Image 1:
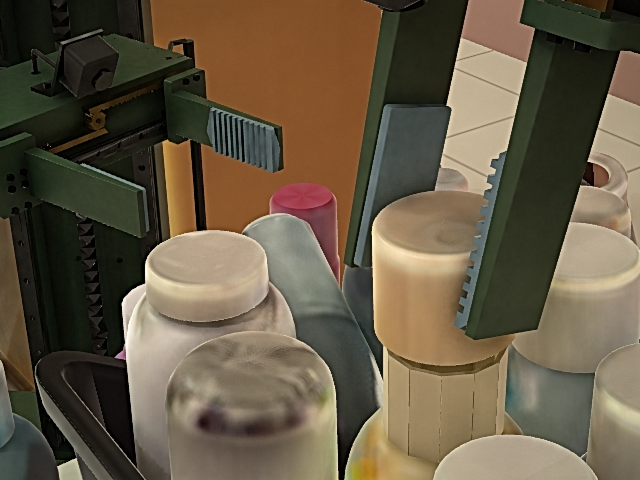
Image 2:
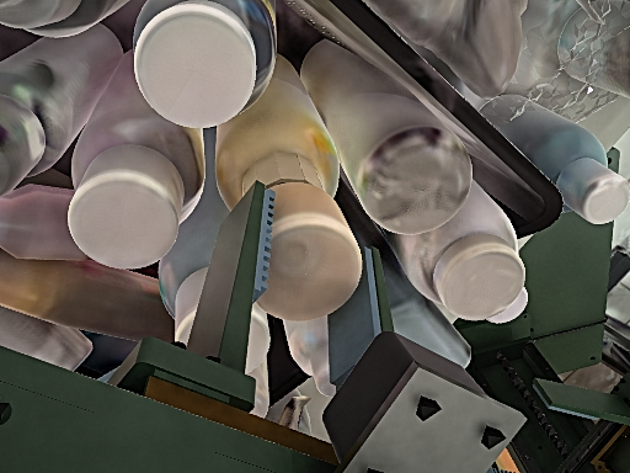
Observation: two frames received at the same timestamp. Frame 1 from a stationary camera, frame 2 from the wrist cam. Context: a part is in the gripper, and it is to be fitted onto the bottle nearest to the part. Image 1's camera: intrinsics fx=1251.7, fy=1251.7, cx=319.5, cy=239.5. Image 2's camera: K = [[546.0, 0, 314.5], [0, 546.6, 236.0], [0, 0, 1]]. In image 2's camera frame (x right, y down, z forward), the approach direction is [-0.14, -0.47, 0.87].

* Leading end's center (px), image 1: (446, 324)
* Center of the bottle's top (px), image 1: (445, 341)
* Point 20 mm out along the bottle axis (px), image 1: (447, 277)
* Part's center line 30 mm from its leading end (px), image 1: (444, 229)
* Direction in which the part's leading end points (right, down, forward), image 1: [0.07, 0.87, 0.49]
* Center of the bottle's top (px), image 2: (289, 220)
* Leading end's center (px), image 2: (291, 231)
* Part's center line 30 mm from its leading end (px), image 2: (305, 271)
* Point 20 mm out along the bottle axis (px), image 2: (295, 246)
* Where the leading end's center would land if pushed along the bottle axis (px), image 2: (291, 227)
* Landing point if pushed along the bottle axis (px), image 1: (445, 334)
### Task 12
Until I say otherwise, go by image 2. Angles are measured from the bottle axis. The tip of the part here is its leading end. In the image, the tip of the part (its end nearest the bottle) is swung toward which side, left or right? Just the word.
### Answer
left
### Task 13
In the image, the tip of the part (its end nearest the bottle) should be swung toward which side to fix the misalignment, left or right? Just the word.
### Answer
right
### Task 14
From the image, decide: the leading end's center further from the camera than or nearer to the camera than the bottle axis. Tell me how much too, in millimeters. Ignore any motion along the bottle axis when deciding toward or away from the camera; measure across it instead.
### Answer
Further, 3.3 mm
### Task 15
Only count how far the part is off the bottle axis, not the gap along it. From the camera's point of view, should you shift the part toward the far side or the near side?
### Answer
The near side
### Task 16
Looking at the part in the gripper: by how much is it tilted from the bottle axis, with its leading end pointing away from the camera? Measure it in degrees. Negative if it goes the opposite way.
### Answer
2
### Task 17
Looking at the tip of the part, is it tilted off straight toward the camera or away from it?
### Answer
Away
